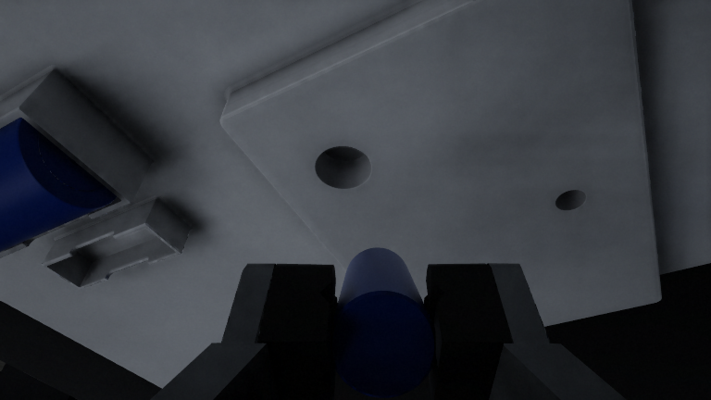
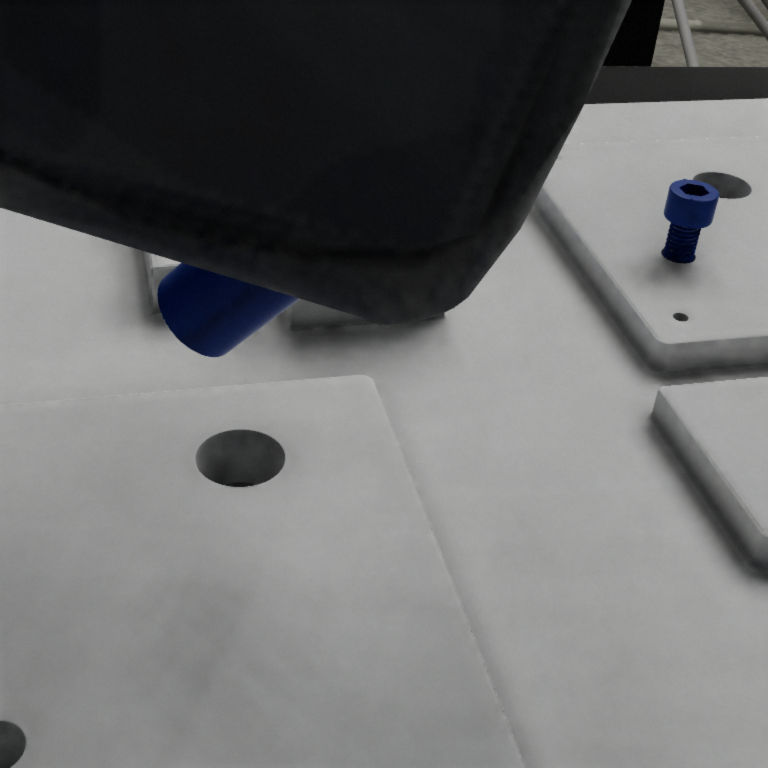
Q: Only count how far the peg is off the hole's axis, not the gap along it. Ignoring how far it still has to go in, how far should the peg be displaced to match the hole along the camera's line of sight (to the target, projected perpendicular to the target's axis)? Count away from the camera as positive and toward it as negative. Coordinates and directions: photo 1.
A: -4.2 mm

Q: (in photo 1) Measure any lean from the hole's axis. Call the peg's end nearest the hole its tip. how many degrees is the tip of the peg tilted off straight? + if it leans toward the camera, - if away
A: -43°

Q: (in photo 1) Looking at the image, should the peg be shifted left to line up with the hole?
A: Yes

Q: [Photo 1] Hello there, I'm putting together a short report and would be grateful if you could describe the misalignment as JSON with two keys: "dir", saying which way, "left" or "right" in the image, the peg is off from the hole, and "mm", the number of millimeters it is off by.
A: {"dir": "right", "mm": 9.9}

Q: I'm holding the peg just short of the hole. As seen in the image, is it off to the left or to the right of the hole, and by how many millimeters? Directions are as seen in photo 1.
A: To the right, 9.9 mm
